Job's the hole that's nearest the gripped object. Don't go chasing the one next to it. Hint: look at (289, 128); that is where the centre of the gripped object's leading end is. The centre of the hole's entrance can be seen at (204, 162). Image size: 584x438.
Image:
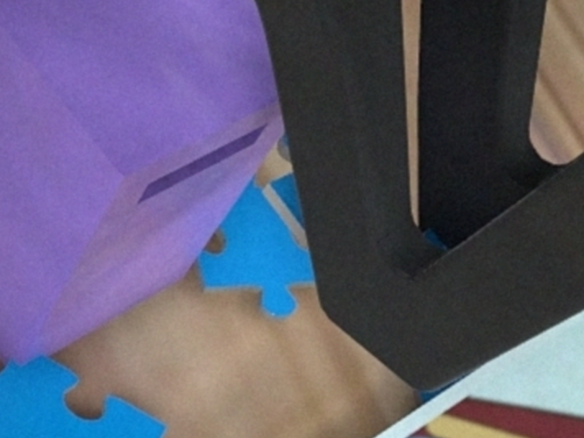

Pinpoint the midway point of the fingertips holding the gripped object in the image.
(427, 309)
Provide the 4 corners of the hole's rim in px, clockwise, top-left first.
(148, 183), (268, 122), (254, 143), (136, 205)
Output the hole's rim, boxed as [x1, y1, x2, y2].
[136, 122, 268, 205]
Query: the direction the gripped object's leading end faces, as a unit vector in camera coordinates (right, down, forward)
[-0.59, -0.79, 0.17]
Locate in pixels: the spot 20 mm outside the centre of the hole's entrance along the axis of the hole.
(324, 310)
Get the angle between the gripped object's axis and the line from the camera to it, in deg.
73
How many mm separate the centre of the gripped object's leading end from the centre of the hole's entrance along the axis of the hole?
2 mm
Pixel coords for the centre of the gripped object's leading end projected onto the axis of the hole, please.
(216, 177)
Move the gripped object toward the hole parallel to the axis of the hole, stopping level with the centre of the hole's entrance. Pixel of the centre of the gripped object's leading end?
(277, 114)
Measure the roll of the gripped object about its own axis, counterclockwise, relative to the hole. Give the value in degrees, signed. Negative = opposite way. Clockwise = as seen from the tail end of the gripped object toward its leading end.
-1
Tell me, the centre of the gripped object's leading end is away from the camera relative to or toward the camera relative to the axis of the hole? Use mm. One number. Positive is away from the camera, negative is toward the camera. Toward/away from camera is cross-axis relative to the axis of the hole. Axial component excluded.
4
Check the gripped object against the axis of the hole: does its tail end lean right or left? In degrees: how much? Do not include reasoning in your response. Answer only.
2° left
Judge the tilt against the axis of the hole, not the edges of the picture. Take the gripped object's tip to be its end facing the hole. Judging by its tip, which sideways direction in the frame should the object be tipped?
Left
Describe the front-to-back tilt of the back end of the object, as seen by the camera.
Leaning toward the camera
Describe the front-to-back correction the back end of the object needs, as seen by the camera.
Leaning away from the camera
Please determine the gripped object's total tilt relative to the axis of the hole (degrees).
4
